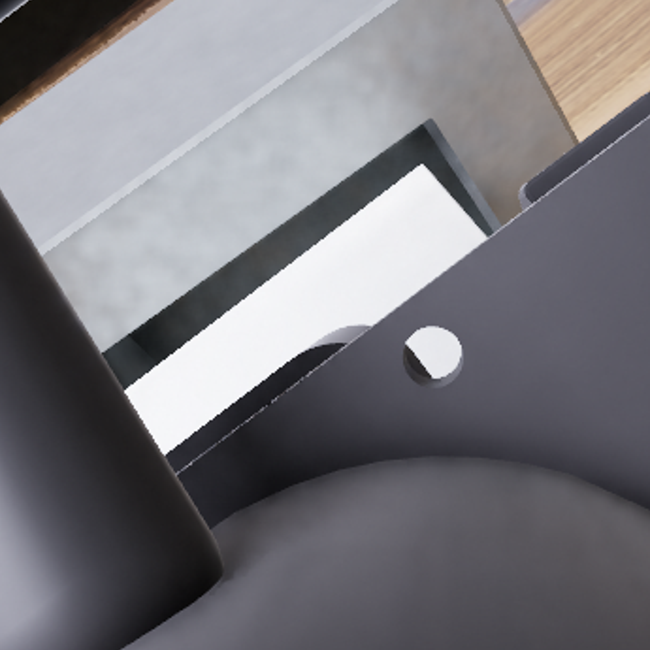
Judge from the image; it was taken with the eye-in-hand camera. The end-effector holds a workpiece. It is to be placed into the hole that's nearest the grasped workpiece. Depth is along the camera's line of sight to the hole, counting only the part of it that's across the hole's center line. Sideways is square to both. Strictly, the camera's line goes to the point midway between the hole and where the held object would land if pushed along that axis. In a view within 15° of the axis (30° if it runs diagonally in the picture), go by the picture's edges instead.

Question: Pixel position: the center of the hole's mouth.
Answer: (363, 363)
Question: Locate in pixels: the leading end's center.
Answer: (371, 397)
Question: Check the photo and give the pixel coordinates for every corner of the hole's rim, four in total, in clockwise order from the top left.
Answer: (83, 366), (431, 116), (589, 361), (308, 562)
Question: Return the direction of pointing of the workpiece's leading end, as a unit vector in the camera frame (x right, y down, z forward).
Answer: [-0.31, -0.40, 0.86]
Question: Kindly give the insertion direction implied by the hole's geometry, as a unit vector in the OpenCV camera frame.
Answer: [-0.34, -0.48, 0.81]
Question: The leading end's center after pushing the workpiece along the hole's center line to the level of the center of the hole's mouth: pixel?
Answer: (362, 379)
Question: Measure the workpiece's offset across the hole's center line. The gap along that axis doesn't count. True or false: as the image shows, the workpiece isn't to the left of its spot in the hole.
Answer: False
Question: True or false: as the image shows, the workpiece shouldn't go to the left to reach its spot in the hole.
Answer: True
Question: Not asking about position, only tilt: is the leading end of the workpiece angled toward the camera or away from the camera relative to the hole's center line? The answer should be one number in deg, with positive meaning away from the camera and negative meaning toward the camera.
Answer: 5
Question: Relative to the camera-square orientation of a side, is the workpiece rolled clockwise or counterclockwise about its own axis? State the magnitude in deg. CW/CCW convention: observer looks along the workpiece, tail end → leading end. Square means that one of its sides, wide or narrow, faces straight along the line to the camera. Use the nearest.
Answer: counterclockwise, 11°
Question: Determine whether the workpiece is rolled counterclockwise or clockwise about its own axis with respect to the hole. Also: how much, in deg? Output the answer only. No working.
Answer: counterclockwise, 1°
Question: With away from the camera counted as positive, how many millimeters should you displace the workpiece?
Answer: -3 mm
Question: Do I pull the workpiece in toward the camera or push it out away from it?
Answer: Pull it in toward the camera, 3 mm.
